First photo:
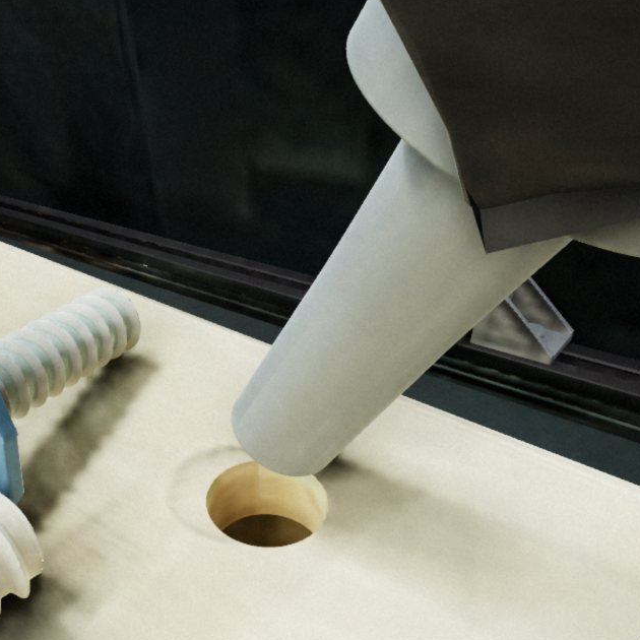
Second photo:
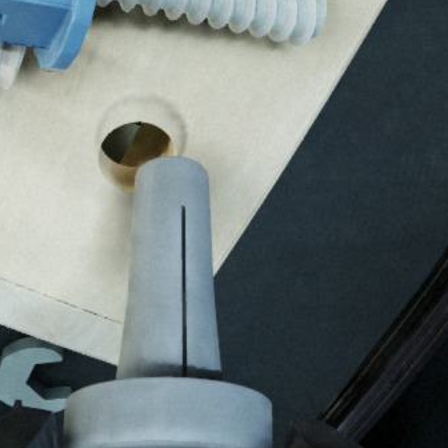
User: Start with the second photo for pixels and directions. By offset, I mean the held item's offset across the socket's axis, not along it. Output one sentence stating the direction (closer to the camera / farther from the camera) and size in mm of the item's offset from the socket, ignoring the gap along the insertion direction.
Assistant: The item is 1.9 mm farther from the camera.
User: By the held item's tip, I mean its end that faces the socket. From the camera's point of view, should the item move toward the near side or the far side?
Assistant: Toward the near side.
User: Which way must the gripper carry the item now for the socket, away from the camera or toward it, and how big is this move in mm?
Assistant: Toward the camera, 1.9 mm.
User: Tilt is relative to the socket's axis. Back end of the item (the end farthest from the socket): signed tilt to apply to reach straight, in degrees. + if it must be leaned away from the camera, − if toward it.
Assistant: -26°
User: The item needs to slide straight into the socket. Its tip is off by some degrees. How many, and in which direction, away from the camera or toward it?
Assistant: 26 degrees, toward the camera.
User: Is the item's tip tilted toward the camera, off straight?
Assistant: Yes.
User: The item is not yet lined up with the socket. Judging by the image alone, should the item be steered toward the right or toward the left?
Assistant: Toward the left
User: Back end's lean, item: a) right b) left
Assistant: b
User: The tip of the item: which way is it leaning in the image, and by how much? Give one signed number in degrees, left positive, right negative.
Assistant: -9°
